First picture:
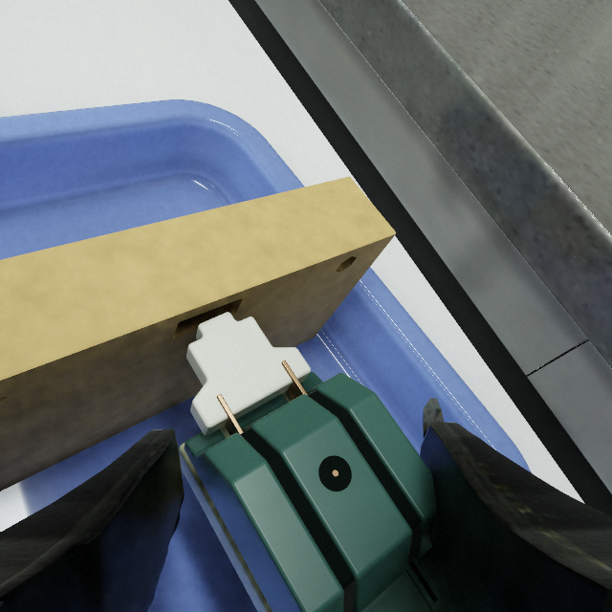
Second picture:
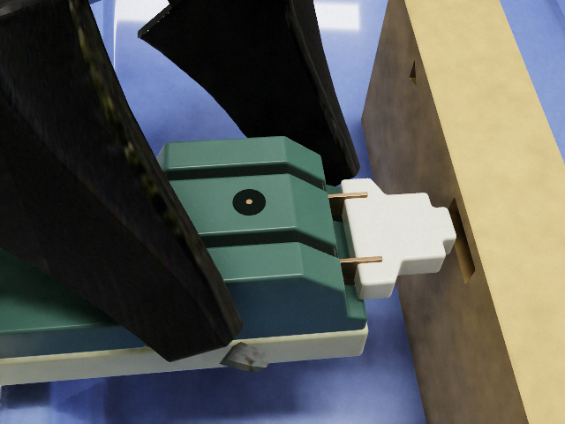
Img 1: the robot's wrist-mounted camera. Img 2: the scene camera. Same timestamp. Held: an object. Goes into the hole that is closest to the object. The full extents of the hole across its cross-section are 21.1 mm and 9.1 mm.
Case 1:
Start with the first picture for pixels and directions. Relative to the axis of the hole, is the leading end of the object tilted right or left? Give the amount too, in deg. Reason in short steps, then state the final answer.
Leading end at (211, 323)
50 mm back along its center line: (311, 484)
If it were straight, that would be at (313, 483)
The difference has a component of 3.0 px left
At about 4.11 px/mm, that's 3.0 / 4.11 = 0.7 mm
Its back end leans asin(0.7 / 50) = 1° that way, so its leading end points right
So: right, 1°
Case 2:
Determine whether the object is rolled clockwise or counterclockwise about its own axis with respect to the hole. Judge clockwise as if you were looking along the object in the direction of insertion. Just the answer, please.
counterclockwise
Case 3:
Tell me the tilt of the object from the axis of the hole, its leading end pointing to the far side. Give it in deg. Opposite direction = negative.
0
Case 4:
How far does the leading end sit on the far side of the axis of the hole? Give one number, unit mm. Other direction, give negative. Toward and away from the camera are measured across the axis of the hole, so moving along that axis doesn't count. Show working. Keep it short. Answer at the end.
The first picture: leading end at (211, 323), hole at (208, 318)
The second picture: leading end at (449, 230), hole at (459, 240)
Let g be the gap along the axis, d the offset away from the first picture's camera, and s the offset to the right in the first picture
s ≈ -0.1 mm
In the first picture it looks 1.8 mm out along the axis: 0.93 g + 0.36 d = 1.8
In the second picture it looks -2.7 mm across the axis (down is positive): 0.8 d + 0.61 s = -2.7
Solving: g = 3.2 mm, d = -3.3 mm
So: -3.3
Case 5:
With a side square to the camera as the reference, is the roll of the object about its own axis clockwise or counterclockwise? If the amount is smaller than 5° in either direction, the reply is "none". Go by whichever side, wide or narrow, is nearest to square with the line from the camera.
clockwise
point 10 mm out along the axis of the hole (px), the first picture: (226, 346)
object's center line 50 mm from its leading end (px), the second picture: (253, 244)
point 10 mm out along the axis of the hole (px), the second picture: (422, 243)
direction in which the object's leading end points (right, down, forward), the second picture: [0.99, -0.06, 0.08]
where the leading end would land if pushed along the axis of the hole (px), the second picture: (461, 229)
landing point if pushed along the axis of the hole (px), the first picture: (206, 314)
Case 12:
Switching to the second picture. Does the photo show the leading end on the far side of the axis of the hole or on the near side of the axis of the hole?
near side
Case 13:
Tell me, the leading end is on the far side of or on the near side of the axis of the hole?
near side
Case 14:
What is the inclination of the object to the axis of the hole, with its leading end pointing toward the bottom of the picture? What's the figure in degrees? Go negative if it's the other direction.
1
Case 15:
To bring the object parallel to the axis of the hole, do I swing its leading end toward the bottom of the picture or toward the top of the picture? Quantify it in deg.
up, 1°
